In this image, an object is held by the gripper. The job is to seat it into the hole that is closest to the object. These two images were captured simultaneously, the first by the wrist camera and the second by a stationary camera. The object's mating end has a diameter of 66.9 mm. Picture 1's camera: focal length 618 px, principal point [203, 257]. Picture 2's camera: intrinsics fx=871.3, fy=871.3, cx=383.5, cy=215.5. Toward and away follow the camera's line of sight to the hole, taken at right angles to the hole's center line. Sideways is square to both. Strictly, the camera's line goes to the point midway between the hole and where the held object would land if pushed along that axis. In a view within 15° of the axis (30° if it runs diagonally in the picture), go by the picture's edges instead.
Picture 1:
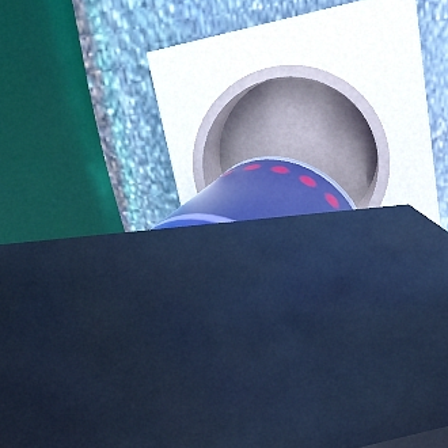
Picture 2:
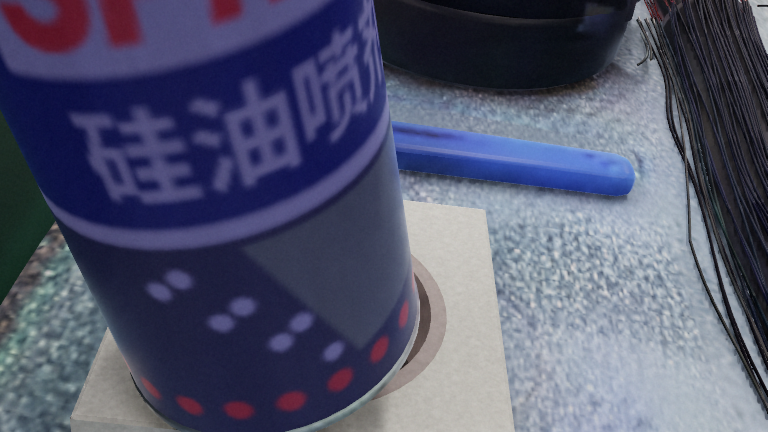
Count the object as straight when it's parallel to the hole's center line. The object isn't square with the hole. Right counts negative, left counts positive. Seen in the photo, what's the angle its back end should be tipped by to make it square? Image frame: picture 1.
-7.7°
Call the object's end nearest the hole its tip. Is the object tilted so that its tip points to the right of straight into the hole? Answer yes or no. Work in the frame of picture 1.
yes
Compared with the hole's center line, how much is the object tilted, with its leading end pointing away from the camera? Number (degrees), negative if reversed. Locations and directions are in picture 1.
-13.7
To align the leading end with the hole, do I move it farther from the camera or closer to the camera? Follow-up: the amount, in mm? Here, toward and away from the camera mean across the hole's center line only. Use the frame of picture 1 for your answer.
22.7 mm closer
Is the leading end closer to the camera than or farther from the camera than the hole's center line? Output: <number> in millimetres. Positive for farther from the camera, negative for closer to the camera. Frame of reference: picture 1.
22.7
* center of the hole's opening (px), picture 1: [287, 167]
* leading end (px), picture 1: [280, 240]
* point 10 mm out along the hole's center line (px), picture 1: [283, 172]
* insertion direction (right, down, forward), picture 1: [0.25, -0.32, 0.91]
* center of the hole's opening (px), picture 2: [303, 299]
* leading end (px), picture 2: [275, 322]
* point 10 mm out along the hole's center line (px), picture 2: [306, 269]
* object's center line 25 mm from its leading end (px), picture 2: [251, 242]
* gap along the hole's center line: 13.6 mm
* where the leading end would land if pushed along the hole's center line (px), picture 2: [272, 364]
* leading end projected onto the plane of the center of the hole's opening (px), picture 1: [285, 230]
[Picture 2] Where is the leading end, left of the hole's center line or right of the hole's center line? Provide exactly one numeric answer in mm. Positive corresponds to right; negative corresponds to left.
-6.3
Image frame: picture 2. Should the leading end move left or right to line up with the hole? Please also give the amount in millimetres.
6.3 mm right
